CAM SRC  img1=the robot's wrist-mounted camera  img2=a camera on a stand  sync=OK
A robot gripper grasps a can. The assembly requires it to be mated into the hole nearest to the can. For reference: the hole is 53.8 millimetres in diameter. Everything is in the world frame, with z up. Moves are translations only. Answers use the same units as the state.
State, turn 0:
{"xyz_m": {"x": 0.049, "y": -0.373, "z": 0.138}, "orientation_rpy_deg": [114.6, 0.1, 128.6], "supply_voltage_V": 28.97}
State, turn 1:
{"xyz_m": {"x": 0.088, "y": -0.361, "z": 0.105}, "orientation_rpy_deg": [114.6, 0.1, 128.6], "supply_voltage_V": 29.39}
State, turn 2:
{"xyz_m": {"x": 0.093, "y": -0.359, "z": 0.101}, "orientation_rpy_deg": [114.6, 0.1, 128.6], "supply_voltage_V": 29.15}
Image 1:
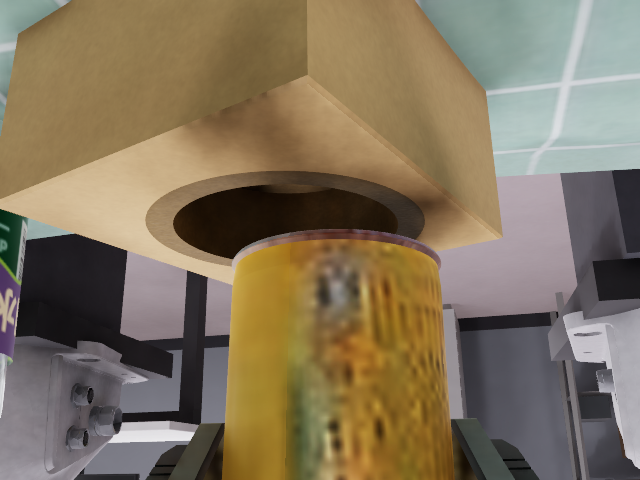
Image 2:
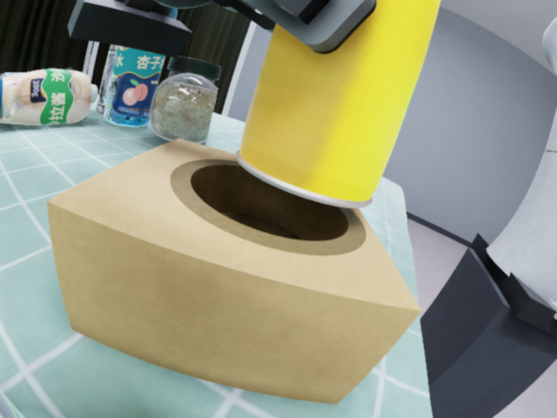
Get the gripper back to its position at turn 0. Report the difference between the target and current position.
{"x": -0.044, "y": -0.014, "z": 0.037}

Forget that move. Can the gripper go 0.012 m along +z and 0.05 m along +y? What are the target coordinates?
{"x": 0.093, "y": -0.309, "z": 0.113}
